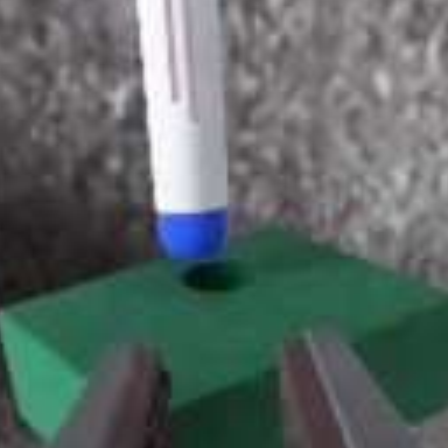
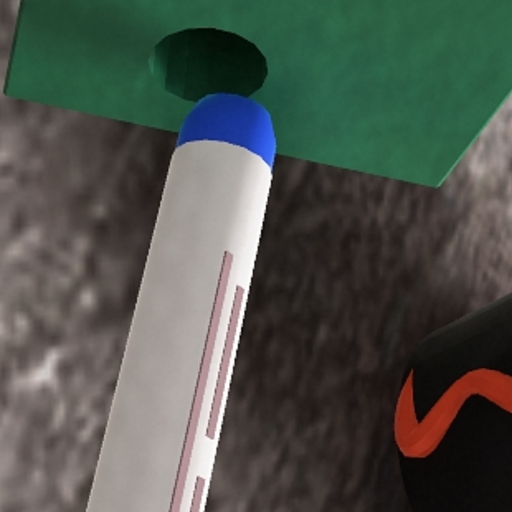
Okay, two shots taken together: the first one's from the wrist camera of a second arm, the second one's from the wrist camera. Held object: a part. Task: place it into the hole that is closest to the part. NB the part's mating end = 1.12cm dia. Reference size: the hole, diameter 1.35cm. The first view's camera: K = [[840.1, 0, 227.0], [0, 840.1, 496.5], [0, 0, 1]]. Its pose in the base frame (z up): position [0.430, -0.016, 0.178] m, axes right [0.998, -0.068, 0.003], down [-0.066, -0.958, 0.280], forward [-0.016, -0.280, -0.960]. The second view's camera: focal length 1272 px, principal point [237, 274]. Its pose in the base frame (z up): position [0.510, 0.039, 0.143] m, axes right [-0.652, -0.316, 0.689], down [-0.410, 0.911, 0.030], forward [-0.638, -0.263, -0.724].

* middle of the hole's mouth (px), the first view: [221, 275]
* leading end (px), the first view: [196, 262]
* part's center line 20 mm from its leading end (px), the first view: [186, 128]
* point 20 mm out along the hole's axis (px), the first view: [212, 149]
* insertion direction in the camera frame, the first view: [0.06, 0.80, 0.59]
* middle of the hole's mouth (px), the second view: [208, 67]
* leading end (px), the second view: [236, 101]
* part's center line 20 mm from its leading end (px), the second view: [201, 257]
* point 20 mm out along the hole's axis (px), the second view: [194, 215]
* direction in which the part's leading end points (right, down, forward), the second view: [0.19, -0.90, 0.40]
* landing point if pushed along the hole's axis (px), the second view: [237, 81]
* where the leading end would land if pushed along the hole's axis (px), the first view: [197, 279]
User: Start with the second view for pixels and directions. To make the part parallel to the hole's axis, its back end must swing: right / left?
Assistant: right
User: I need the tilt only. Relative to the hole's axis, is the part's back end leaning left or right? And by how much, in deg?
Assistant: 7° left
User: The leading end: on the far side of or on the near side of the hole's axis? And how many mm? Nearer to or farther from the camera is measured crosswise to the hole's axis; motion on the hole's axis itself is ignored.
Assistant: 2 mm to the far side
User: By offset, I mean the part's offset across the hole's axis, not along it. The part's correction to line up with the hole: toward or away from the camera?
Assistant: Toward
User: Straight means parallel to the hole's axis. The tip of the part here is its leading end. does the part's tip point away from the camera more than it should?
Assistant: no
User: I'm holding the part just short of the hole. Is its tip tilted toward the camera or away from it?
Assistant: Toward the camera.
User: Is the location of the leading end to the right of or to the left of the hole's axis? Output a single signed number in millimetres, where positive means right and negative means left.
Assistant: 4
